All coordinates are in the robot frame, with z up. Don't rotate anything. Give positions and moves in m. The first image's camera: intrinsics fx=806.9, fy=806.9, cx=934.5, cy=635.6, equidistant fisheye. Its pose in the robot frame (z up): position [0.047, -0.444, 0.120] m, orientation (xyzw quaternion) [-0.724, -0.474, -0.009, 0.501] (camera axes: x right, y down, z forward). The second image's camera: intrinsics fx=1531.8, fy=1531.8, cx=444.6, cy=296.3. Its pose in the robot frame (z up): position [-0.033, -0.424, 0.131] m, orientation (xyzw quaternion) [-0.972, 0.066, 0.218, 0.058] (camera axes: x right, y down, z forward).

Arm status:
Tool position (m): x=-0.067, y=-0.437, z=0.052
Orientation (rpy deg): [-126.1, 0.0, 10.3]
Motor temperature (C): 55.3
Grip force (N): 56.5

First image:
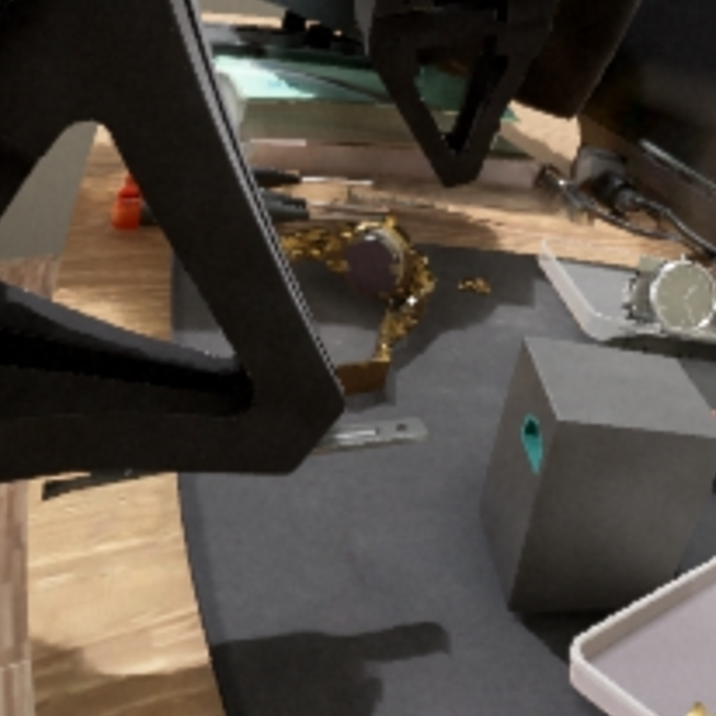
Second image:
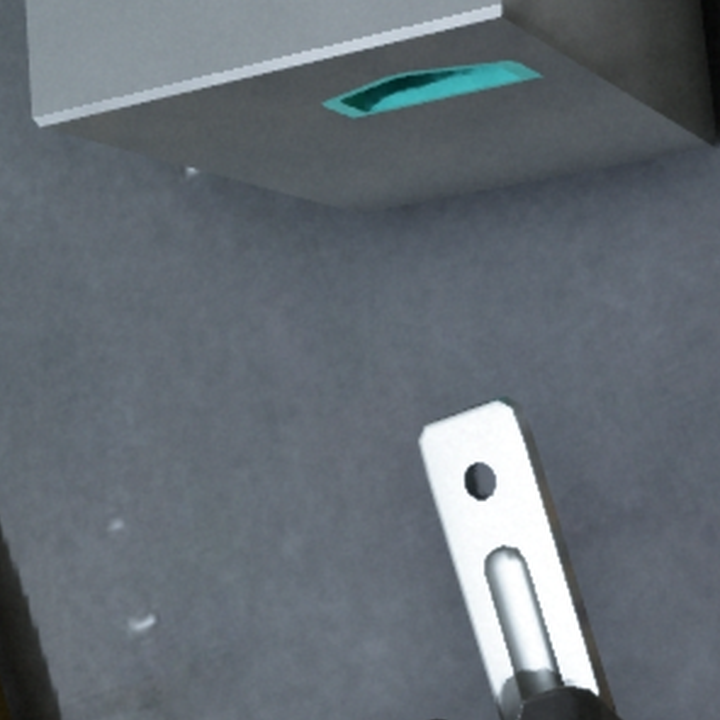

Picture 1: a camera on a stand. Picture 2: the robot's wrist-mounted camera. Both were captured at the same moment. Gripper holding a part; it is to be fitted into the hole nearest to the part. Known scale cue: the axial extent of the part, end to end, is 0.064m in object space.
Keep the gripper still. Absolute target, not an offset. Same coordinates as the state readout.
x=-0.067, y=-0.437, z=0.052
